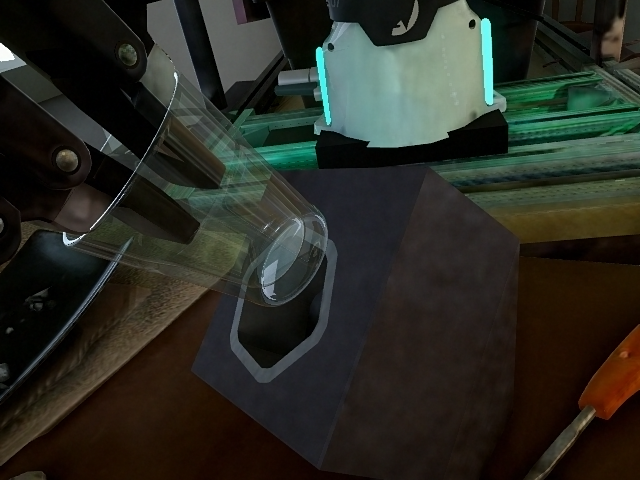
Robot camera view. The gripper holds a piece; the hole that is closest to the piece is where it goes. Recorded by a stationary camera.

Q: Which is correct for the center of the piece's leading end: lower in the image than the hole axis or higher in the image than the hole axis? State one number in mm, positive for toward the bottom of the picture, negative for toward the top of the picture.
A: -13.7

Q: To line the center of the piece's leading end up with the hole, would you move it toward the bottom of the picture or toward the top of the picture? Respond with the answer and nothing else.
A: down

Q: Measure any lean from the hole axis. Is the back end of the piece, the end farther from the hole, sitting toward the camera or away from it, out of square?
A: Away from it

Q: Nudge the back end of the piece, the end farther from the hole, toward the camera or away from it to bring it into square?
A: Toward the camera

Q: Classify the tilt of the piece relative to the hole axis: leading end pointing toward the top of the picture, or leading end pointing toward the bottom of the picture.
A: down

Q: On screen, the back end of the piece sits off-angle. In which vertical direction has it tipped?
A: Up

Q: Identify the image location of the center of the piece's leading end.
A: [291, 258]

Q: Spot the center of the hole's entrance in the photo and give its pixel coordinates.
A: [279, 298]

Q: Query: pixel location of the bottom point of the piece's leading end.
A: [265, 306]

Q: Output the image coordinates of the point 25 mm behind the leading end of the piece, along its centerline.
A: [231, 222]

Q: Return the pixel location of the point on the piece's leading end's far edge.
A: [266, 249]

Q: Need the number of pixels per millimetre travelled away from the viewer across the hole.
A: 1.7

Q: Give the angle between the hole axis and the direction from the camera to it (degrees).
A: 55

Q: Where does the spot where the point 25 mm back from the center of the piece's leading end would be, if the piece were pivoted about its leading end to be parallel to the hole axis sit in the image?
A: [229, 228]
